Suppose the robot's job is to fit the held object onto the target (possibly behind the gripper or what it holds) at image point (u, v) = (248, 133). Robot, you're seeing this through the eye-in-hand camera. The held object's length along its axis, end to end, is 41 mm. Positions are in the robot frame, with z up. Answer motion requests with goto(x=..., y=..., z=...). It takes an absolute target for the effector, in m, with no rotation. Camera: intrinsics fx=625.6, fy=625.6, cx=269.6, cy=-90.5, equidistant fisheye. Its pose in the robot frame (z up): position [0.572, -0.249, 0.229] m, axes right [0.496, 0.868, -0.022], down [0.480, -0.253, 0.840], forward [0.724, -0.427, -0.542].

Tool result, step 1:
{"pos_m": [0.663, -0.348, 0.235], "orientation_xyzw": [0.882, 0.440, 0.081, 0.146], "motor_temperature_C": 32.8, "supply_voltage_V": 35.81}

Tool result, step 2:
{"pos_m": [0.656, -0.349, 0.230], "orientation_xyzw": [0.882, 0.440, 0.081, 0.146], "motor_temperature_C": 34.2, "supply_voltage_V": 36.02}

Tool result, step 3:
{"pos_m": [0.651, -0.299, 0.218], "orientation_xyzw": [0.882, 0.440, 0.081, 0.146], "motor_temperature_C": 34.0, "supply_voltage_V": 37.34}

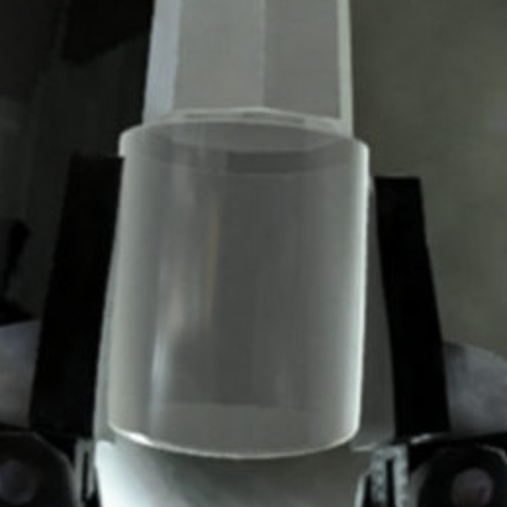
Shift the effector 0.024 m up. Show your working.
Now at [0.651, -0.299, 0.218]
Move by [0.000, 0.000, 0.024]
x: 0.651 + 0.000 = 0.651
y: -0.299 + 0.000 = -0.299
z: 0.218 + 0.024 = 0.242
Final answer: goto(x=0.651, y=-0.299, z=0.242)

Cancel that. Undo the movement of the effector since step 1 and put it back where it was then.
goto(x=0.663, y=-0.348, z=0.235)

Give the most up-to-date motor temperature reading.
34.0 C
